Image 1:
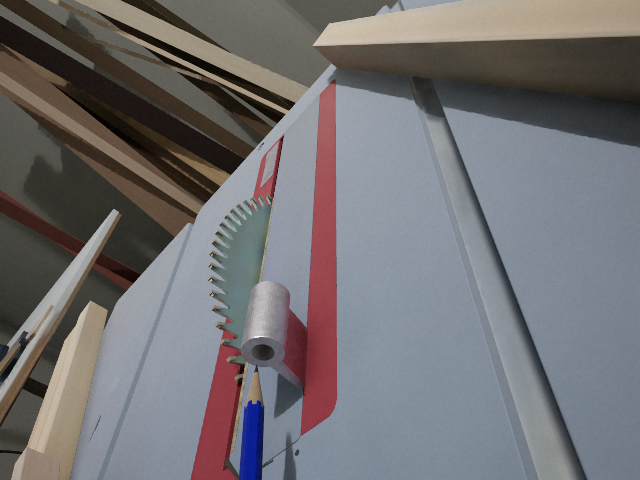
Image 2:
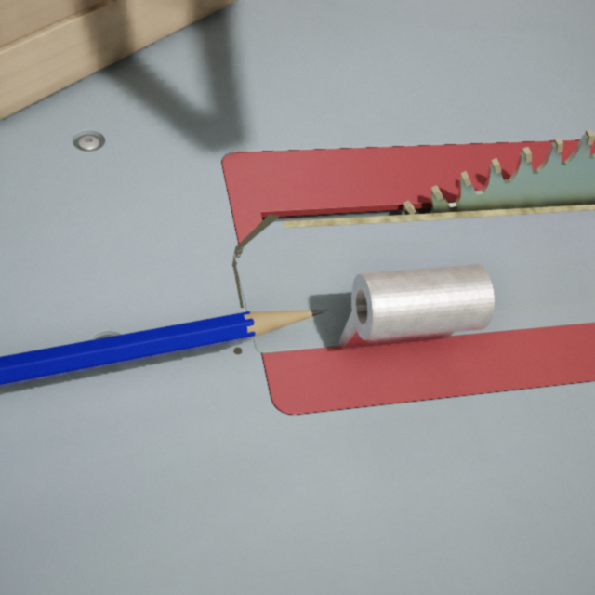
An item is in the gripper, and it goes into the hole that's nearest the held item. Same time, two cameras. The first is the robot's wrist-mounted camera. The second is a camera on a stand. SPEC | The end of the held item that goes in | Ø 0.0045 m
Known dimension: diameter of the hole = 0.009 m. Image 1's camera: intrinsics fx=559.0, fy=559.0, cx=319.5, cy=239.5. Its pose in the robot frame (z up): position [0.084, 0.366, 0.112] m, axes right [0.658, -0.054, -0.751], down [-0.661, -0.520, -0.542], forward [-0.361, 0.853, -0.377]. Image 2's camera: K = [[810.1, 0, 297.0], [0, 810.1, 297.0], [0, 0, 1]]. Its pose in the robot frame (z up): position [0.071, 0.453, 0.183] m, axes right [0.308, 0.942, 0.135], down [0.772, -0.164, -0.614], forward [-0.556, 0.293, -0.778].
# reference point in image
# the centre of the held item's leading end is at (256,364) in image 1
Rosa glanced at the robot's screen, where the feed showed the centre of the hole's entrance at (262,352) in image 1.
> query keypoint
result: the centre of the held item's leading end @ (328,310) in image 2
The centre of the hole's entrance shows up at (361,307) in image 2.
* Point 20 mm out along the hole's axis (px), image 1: (257,394)
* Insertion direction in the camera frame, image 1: [0.02, -0.59, 0.81]
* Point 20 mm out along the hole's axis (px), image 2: (284,314)
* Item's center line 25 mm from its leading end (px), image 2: (229,328)
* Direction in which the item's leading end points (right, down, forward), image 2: [0.94, -0.17, 0.30]
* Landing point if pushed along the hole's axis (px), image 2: (367,306)
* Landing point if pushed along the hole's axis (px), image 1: (259,344)
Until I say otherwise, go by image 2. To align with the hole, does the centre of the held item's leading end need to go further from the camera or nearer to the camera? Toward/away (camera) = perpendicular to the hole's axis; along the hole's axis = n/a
Further
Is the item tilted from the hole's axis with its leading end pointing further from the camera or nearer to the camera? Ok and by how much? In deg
Further, 4 degrees
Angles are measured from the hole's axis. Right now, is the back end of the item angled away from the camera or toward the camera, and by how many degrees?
Toward the camera, 4 degrees
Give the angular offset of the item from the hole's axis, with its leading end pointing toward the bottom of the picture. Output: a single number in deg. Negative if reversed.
-5
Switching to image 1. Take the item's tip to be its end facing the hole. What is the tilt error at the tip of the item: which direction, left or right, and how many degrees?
Left, 3°
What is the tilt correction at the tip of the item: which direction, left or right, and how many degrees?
Right, 3°
